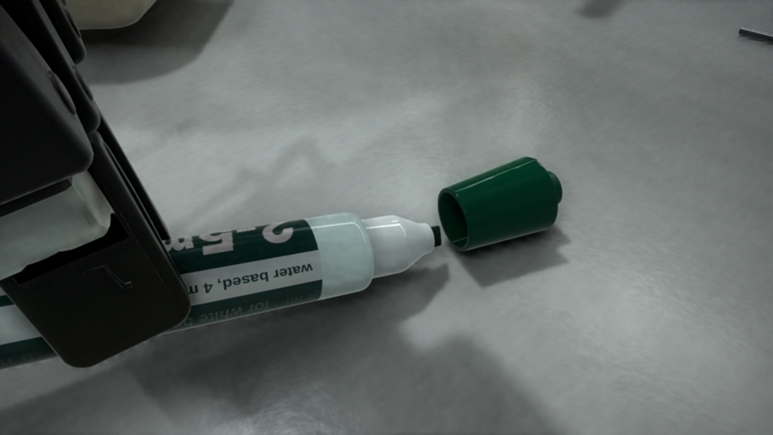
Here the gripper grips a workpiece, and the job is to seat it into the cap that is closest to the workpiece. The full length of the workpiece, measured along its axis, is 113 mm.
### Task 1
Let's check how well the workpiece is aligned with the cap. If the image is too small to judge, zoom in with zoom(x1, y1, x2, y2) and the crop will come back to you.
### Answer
zoom(350, 150, 520, 320)
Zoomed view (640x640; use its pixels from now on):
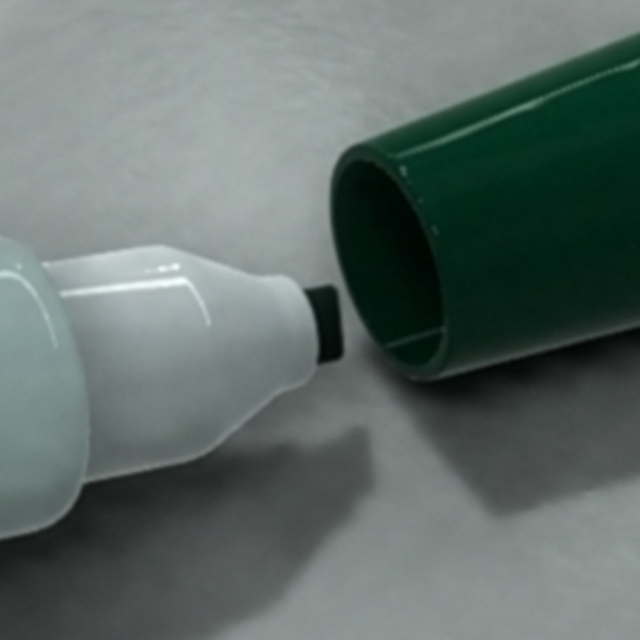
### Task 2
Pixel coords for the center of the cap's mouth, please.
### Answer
[387, 263]
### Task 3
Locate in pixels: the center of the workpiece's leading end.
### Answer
[350, 316]
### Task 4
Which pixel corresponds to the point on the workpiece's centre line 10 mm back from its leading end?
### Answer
[207, 343]
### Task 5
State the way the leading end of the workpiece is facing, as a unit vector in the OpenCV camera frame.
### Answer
[0.90, -0.15, 0.40]
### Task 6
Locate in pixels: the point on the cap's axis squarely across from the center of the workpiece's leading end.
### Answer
[343, 277]
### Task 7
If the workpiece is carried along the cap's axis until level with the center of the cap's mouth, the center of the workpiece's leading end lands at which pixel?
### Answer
[393, 302]
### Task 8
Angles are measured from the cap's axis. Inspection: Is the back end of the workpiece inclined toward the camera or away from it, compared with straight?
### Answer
The back end is inclined 6° toward the camera.
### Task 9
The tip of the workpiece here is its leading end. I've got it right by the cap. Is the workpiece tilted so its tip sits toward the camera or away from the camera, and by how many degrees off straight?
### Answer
Tip away from the camera, 6°
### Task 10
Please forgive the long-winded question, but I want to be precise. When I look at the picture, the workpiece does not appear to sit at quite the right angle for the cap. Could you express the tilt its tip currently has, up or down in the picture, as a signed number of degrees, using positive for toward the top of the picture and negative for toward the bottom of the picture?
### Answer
-7°
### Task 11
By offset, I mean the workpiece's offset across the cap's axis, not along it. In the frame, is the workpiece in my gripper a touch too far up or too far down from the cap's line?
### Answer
down
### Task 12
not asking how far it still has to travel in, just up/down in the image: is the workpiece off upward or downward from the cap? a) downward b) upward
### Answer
a
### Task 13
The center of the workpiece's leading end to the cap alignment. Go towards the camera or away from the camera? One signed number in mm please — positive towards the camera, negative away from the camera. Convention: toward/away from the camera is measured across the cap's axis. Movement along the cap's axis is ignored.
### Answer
1.0
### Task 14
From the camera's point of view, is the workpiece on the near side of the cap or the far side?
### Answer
The far side.
